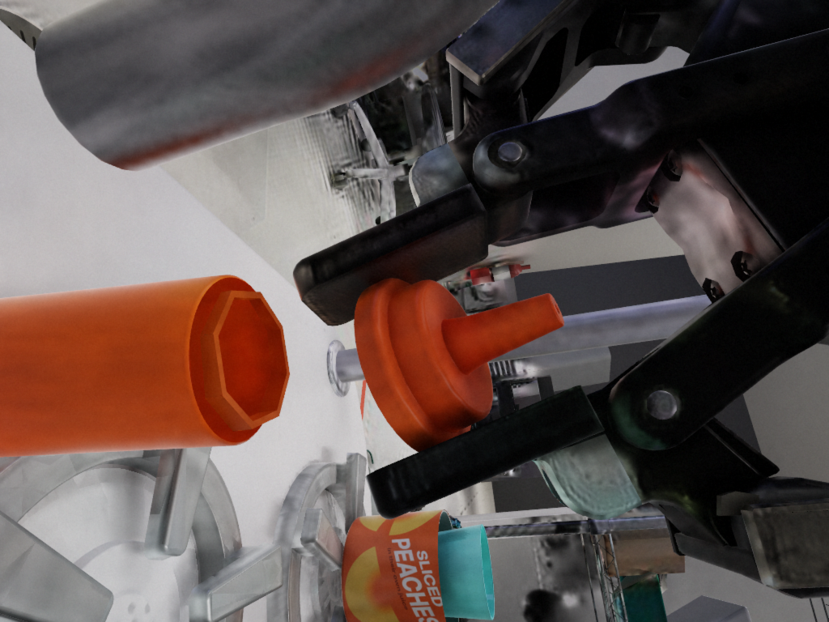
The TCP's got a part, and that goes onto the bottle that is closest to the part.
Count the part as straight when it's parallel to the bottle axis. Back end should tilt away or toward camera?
away
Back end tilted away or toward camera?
toward
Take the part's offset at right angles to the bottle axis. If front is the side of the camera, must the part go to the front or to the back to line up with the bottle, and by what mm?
To the front, 1.0 mm.
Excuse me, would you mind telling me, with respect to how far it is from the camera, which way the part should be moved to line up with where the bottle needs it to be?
Nearer the camera
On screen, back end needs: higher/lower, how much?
Lower, 16°
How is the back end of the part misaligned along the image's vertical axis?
Tilted up
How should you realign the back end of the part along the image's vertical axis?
Tilt it down
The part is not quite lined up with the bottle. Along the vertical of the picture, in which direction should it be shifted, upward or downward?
Upward
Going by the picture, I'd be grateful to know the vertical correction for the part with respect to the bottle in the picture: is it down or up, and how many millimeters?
Up, 6.6 mm
